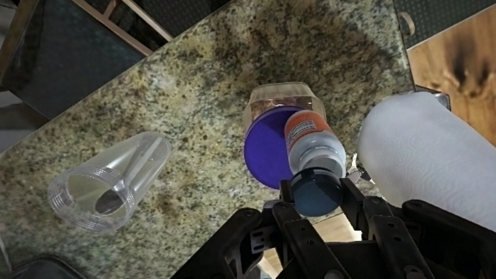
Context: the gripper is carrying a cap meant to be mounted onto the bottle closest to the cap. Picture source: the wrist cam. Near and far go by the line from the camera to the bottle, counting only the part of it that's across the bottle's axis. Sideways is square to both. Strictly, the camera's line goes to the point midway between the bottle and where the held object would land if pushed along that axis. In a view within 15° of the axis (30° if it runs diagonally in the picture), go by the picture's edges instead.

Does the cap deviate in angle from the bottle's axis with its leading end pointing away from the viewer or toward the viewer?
Toward
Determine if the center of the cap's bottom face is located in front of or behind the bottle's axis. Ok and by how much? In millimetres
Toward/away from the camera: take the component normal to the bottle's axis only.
0 mm
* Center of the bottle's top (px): x=323, y=175
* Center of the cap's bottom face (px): x=313, y=186
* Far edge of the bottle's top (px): x=329, y=192
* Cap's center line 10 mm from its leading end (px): x=315, y=196
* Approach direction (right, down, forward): [-0.02, -0.44, 0.90]
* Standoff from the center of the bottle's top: 10 mm
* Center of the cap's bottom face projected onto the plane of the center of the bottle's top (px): x=311, y=179
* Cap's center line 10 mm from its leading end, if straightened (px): x=315, y=194
